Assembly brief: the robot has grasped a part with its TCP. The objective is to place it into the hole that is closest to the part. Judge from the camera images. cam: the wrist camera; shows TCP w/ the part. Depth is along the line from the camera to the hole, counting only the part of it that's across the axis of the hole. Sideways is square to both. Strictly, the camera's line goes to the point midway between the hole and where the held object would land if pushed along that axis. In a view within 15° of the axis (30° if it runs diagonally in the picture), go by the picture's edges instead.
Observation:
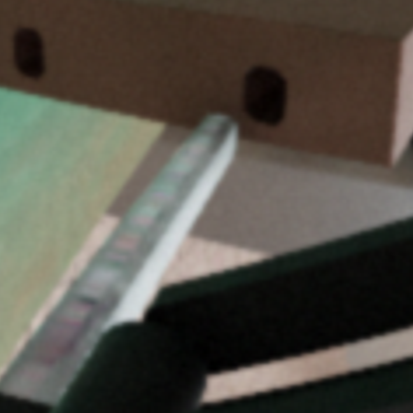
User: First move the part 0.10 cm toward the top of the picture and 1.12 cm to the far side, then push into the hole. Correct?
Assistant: No. That move goes the wrong way. Tilt the part's back end 7° toward the top of the picture and 11° to the far side, pivoting on its leading end. Shift the part 0.10 cm toward the top of the picture and 1.12 cm to the near side. Then slide it straight in.
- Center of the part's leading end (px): (219, 135)
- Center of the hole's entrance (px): (264, 96)
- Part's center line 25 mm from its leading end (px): (186, 184)
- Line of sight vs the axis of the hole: 29°
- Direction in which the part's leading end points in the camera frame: [0.09, -0.24, 0.97]
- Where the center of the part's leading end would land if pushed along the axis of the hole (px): (228, 129)
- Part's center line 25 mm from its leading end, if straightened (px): (156, 184)
